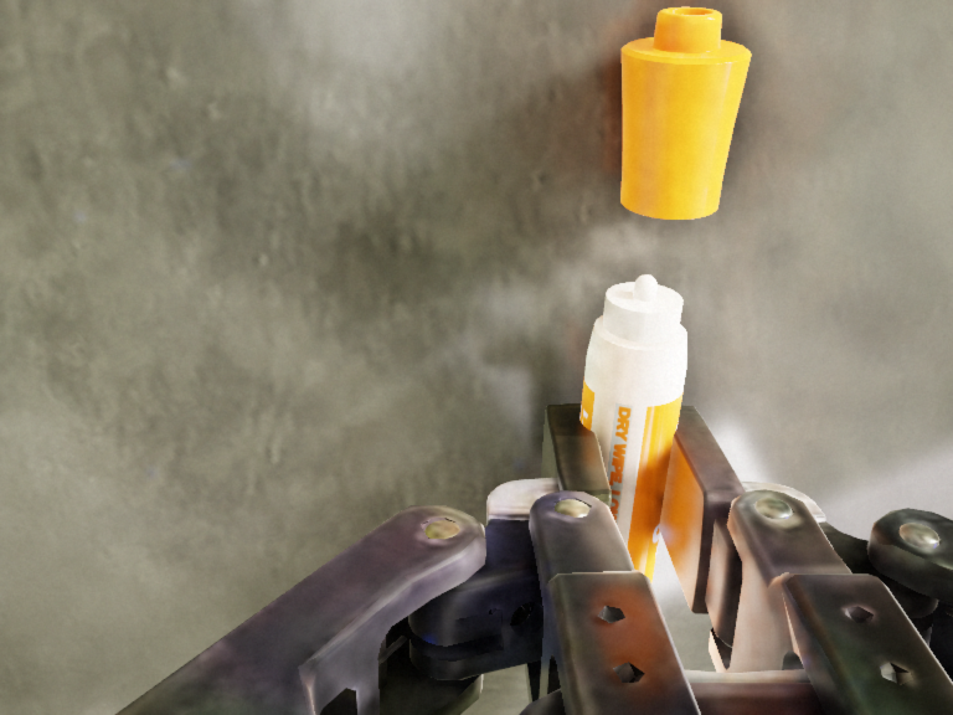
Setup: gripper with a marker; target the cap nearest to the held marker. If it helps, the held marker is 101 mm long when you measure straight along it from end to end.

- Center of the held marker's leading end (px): (647, 275)
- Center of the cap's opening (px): (669, 202)
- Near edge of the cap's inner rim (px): (667, 217)
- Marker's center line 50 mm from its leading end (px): (615, 518)
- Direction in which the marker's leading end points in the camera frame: [0.03, -0.88, -0.47]
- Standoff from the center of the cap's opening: 11 mm
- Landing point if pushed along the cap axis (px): (654, 208)
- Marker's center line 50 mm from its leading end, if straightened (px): (622, 513)

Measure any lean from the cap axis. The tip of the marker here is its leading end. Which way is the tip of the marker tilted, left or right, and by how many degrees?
Right, 1.5 degrees

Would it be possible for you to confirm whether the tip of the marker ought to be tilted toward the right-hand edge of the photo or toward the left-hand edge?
It ought to be tilted toward the left-hand edge.

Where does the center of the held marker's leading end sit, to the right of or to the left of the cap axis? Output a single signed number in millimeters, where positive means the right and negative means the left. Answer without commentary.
-2

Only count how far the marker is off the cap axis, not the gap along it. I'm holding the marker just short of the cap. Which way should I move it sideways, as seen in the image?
Right.

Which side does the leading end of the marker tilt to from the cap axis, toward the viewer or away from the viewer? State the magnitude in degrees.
Away, 2.0°

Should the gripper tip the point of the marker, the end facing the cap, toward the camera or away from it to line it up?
Toward the camera

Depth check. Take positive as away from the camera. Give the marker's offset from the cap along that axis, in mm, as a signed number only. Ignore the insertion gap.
-3

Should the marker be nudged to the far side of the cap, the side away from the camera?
Yes
